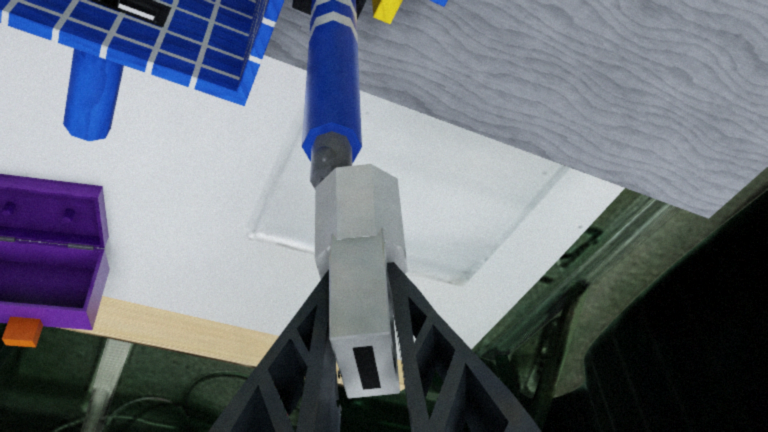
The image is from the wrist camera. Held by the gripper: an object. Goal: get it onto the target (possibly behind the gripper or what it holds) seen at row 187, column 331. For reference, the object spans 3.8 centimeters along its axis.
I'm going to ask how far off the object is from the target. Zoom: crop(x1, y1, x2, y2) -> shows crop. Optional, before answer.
crop(240, 90, 460, 310)
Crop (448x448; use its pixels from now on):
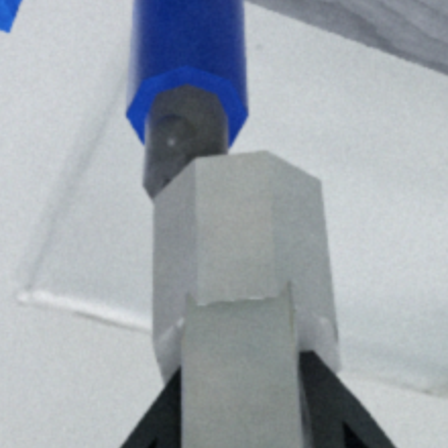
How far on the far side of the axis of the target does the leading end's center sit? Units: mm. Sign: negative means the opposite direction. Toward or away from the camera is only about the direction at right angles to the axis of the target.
-0.4
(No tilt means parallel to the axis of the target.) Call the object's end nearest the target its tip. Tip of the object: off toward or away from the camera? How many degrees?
Toward, 4.1°
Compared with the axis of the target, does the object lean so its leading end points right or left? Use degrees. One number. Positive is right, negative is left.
-0.9
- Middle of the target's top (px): x=185, y=199
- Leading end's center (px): x=241, y=211
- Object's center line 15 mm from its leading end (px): x=247, y=332
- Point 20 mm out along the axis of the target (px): x=183, y=352
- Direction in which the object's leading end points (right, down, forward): [-0.06, -0.75, 0.66]
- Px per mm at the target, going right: 10.2
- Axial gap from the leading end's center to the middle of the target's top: 2.2 mm
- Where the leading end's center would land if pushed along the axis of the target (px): x=240, y=195
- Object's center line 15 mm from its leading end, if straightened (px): x=244, y=325
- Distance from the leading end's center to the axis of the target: 5.4 mm
